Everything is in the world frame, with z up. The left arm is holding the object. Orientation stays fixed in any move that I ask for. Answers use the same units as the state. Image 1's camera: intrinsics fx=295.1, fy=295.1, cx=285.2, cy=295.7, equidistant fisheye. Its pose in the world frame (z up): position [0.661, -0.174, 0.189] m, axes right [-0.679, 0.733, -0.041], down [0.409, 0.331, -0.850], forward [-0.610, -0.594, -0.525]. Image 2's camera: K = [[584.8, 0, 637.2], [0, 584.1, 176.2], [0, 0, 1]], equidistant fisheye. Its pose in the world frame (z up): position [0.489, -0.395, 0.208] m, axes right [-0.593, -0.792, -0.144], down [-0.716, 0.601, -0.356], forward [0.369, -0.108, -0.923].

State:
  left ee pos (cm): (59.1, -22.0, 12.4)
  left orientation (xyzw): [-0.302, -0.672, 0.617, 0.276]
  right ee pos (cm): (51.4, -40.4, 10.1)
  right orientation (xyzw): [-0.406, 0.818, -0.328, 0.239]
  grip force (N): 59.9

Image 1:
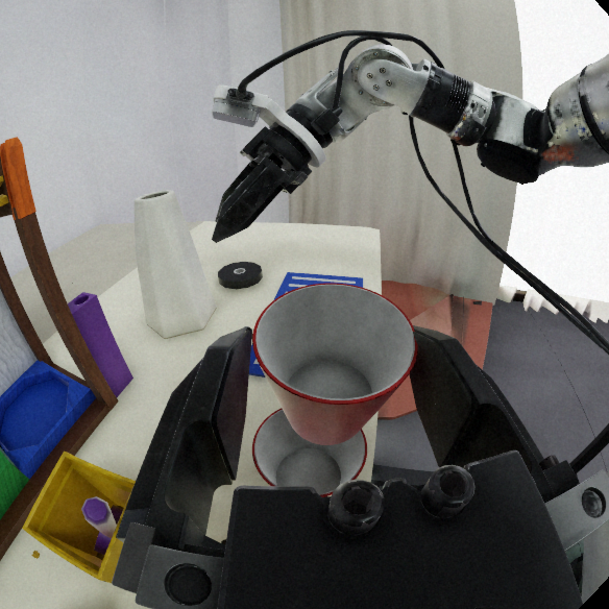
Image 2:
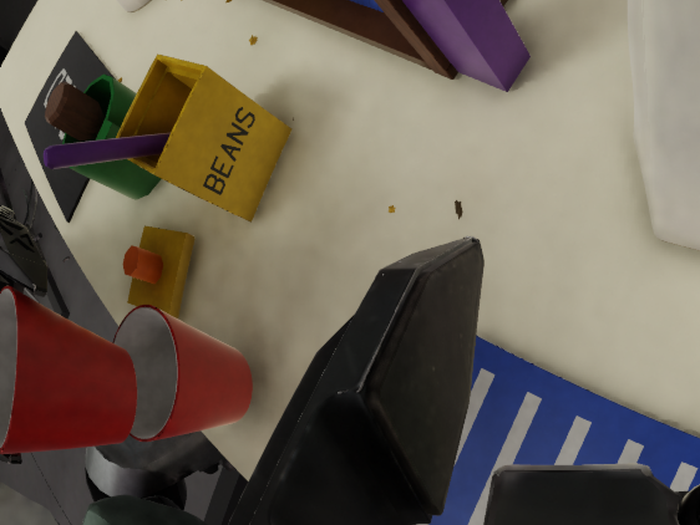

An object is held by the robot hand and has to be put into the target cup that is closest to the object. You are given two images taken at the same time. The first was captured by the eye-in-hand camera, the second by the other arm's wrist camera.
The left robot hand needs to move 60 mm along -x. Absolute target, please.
(53.1, -22.0, 12.4)

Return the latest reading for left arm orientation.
[-0.302, -0.672, 0.617, 0.276]

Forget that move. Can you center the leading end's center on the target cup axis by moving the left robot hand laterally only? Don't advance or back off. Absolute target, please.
(60.3, -21.9, 12.4)
